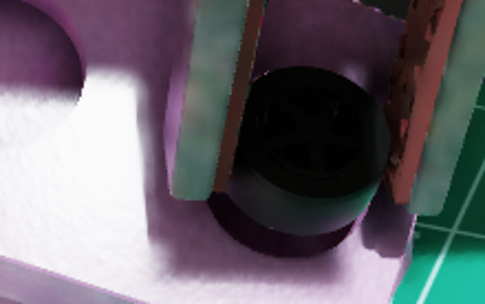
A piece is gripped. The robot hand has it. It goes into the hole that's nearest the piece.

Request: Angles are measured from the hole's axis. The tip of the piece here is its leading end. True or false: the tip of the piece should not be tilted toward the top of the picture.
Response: False
